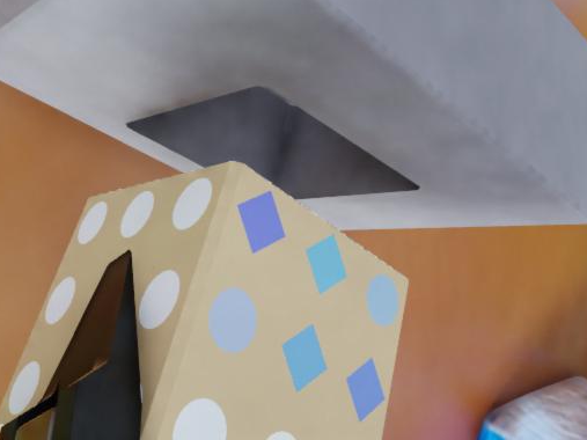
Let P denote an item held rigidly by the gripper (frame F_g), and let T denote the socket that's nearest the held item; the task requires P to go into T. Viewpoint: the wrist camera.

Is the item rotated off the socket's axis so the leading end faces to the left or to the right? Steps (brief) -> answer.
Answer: Leading end at (244, 232)
30 mm back along its center line: (204, 366)
If it were straight, that would be at (208, 369)
The difference has a component of 5.2 px to the left
At about 4.9 px/mm, that's 5.2 / 4.9 = 1.1 mm
Its rear end leans asin(1.1 / 30) = 2° that way, so its leading end points to the right
Answer: Right

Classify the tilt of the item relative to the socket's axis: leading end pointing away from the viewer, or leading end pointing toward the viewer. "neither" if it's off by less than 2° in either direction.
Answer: Away

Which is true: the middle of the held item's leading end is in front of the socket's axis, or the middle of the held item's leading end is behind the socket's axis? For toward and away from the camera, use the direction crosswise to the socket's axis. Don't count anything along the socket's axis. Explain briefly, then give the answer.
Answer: Leading end at (244, 232), socket at (267, 155)
Gap along the axis ≈ 22.2 mm
Pushed straight in, it lands at (267, 142)
Its miss has a component of 13.4 px toward the viewer
Scale that way ≈ 1.49 px/mm
Offset = 13.4 / 1.49 = 9.0 mm
Answer: In front
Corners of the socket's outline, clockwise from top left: (121, 124), (263, 83), (424, 189), (269, 201)
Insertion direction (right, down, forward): [0.25, -0.91, 0.32]
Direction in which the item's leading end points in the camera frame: [0.28, -0.86, 0.43]
